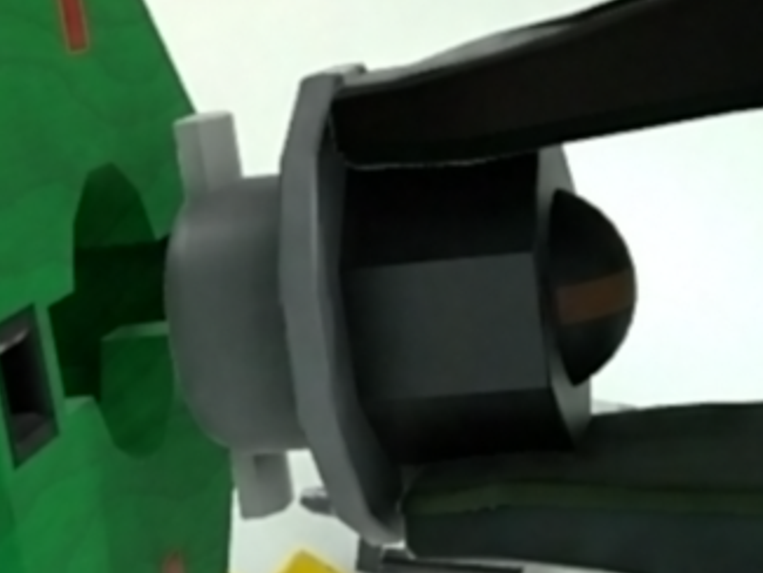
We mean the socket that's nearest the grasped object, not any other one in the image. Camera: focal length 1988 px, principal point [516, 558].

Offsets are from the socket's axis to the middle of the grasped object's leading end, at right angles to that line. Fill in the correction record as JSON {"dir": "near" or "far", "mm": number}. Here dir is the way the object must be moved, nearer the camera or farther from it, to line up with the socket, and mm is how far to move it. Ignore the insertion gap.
{"dir": "near", "mm": 5}

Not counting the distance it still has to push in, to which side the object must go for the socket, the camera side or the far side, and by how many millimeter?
To the camera side, 5 mm.

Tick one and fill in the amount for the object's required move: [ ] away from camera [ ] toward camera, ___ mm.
Toward camera, 5 mm

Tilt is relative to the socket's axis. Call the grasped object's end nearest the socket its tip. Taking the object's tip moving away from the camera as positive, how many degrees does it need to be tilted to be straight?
-3.7°

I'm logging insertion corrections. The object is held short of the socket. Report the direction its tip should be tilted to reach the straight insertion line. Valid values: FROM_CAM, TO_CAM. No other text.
TO_CAM

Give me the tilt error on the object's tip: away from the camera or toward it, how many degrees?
Away from the camera, 3.7°

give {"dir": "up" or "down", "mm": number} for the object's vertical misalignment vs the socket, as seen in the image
{"dir": "down", "mm": 1}

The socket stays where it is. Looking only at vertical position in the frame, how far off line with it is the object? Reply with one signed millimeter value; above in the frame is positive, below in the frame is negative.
-1 mm

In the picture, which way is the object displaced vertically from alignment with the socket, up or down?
Down
